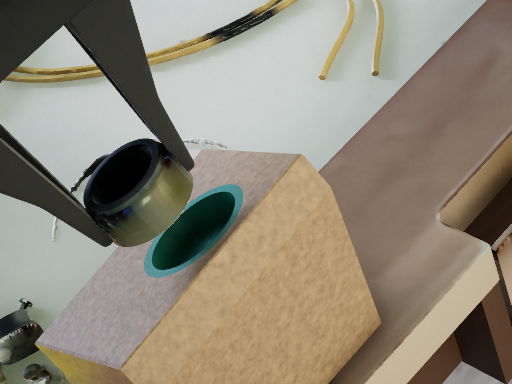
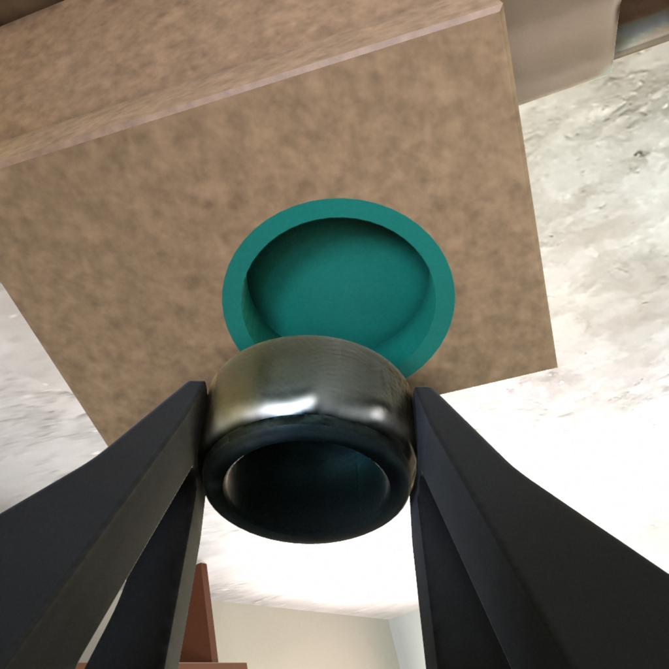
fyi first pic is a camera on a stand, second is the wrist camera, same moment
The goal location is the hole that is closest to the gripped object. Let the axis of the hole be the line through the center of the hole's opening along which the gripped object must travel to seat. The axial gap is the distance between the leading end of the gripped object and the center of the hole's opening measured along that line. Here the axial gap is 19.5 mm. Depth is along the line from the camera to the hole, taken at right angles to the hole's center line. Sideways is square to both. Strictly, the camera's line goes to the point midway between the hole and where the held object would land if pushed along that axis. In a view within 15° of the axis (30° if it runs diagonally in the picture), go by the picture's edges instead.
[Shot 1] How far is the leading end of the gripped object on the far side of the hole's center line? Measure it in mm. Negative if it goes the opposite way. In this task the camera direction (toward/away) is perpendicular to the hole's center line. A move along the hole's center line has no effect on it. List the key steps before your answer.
Shot 1: leading end at [152, 207], hole at [193, 230]
Shot 2: leading end at [310, 404], hole at [338, 306]
Let g be the gap along the axis, d the offset away from shot 1's camera, and s the offset to the right in shot 1
s ≈ -4.9 mm
In shot 1 it looks 14.9 mm out along the axis: 0.92 g + 0.38 d = 14.9
In shot 2 it looks 16.9 mm out along the axis: 0.53 g - 0.85 d + 0.03 s = 16.9
Solving: g = 19.5 mm, d = -7.9 mm
=> -7.9

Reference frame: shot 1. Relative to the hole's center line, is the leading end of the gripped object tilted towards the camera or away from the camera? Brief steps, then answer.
If it were straight, the gripped object would be seen about 69° from end-on
It's seen about 59° from end-on
Its tail end leans 69 - 59 = 10° towards the camera, so its leading end points away from the camera
=> Away

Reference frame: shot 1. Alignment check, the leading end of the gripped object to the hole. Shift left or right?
Right
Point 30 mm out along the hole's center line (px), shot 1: [138, 170]
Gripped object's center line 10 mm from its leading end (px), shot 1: [134, 189]
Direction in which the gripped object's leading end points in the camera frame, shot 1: [0.56, 0.63, 0.54]
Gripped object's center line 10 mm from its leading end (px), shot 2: [308, 451]
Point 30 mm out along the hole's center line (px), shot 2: [340, 409]
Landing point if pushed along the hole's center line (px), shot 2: [312, 341]
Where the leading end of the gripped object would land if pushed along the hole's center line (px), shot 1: [188, 246]
